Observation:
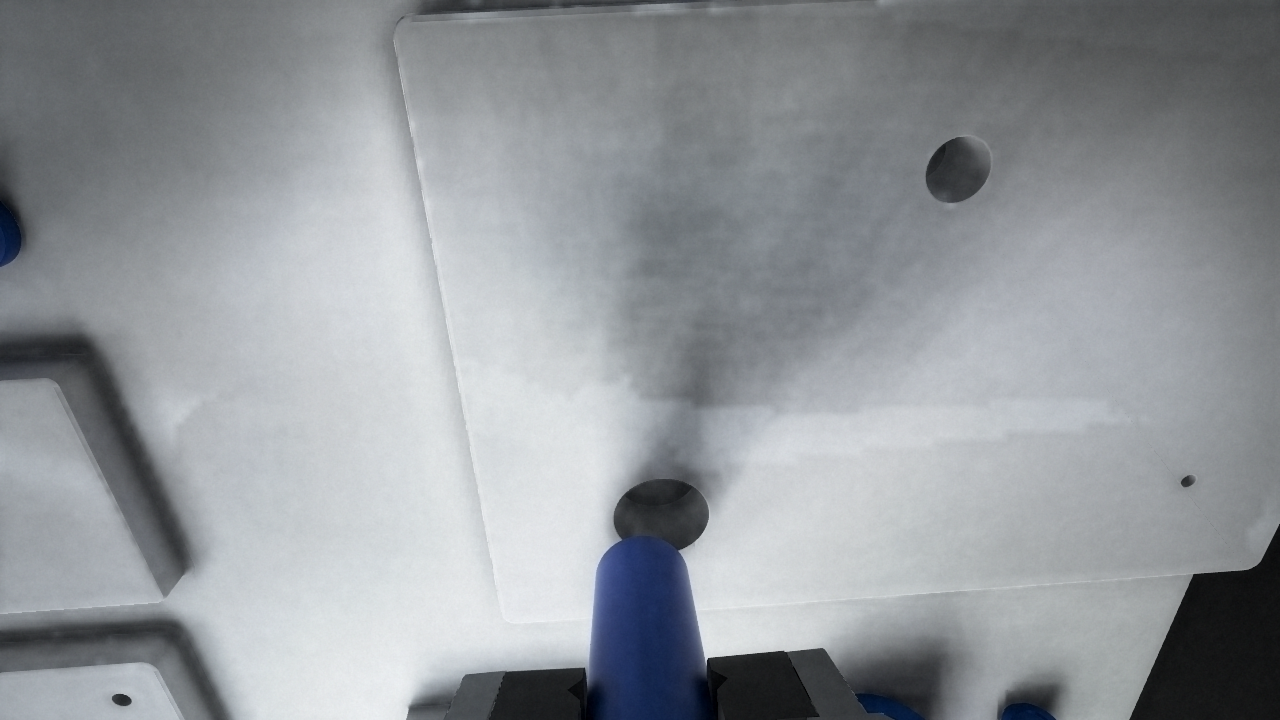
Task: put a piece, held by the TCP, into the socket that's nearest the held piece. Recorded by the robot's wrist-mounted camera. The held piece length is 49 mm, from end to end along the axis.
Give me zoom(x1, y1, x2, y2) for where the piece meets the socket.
zoom(530, 340, 910, 720)
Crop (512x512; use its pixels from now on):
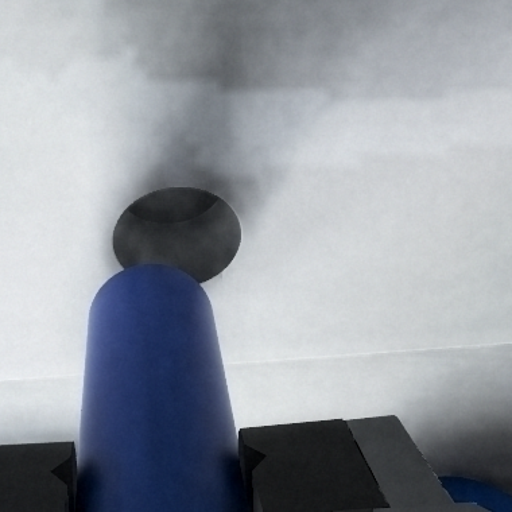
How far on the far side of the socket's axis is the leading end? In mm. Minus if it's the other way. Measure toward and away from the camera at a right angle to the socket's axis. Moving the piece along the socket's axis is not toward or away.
6.7
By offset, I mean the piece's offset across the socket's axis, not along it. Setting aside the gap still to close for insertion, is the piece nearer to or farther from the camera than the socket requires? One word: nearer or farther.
farther
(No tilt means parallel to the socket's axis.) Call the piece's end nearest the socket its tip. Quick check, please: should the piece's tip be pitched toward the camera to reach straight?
Yes
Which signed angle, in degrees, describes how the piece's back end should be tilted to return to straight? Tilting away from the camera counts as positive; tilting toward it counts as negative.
+17°
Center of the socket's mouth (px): (177, 239)
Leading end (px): (150, 320)
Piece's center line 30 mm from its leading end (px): (159, 475)
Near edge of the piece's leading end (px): (144, 262)
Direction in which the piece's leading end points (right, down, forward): [-0.03, -0.18, 0.98]
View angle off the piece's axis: 28 degrees
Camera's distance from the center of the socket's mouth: 12.4 cm
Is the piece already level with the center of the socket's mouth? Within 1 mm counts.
No
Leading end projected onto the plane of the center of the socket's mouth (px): (147, 281)
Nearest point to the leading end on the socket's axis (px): (181, 277)
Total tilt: 17 degrees
